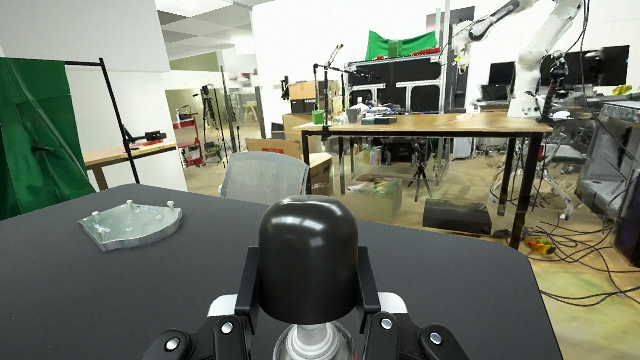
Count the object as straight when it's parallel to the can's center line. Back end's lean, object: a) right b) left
a
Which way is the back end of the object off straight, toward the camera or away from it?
Away from the camera, by 13°.
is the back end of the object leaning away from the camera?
yes
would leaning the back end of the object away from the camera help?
no
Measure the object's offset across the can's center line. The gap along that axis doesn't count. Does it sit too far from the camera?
No.
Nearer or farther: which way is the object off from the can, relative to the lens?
Nearer
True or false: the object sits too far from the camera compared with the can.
False
